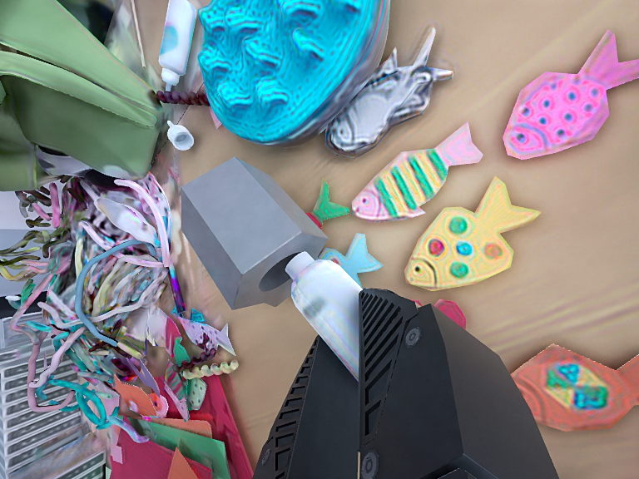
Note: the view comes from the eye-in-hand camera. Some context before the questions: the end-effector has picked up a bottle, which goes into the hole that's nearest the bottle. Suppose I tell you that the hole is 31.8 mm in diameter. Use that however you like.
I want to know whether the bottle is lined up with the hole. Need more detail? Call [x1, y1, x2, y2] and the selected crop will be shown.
[210, 180, 390, 360]
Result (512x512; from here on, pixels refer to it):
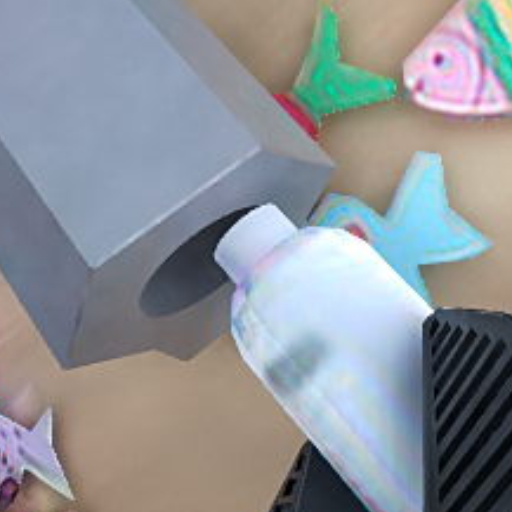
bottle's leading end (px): [246, 232]
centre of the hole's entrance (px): [209, 262]
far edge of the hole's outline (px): [227, 281]
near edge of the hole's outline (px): [187, 239]
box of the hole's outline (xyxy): [139, 205, 273, 317]
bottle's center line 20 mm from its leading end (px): [314, 309]
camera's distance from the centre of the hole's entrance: 13.9 cm
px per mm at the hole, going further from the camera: 1.8
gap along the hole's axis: 1.5 mm
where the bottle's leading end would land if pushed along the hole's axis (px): [241, 227]
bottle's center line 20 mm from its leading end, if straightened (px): [311, 311]
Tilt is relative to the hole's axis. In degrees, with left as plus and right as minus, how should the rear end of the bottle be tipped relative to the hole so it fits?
+2°
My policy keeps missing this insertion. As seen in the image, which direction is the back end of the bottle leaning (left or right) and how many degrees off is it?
Right, 2 degrees
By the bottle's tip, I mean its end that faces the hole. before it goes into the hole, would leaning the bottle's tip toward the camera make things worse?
yes
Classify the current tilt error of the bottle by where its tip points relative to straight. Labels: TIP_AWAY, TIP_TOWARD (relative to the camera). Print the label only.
TIP_TOWARD
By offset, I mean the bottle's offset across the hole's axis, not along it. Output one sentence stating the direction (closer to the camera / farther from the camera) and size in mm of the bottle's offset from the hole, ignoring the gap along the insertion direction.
The bottle is 4.2 mm closer to the camera.
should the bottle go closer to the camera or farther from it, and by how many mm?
farther from the camera, 4.2 mm
